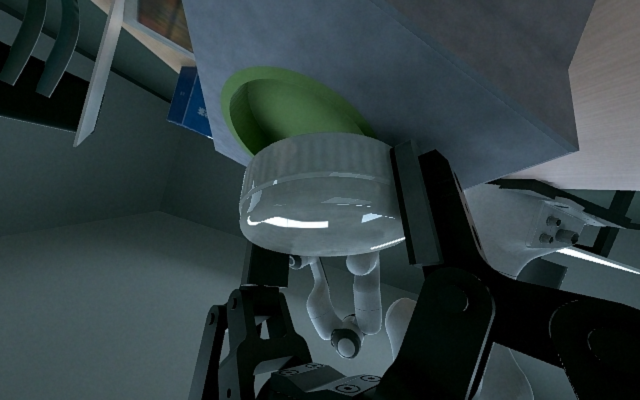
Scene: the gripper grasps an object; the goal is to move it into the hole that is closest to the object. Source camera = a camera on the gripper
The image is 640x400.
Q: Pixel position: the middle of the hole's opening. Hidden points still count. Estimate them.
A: (299, 151)

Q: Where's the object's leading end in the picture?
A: (326, 187)

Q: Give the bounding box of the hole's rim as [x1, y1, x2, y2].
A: [229, 78, 374, 193]

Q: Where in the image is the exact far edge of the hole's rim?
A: (289, 181)

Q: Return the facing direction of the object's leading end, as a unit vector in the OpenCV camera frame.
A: [-0.01, -0.89, 0.45]

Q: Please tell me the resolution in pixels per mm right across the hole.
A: 2.0

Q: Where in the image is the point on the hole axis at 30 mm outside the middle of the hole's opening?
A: (271, 202)

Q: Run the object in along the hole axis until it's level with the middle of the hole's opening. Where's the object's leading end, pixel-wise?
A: (337, 162)

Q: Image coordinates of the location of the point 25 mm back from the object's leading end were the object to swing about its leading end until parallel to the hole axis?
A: (303, 238)

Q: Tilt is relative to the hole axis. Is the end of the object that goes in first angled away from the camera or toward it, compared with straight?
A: away

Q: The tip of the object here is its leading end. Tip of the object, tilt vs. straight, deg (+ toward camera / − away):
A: -8°

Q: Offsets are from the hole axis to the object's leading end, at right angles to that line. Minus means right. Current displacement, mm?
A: -18.8 mm

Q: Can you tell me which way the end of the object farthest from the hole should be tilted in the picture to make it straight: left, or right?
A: Left

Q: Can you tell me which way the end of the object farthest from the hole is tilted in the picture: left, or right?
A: Right

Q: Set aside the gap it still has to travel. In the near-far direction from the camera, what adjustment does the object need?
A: Move it farther from the camera.

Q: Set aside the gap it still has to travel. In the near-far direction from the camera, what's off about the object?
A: It's too near the camera.
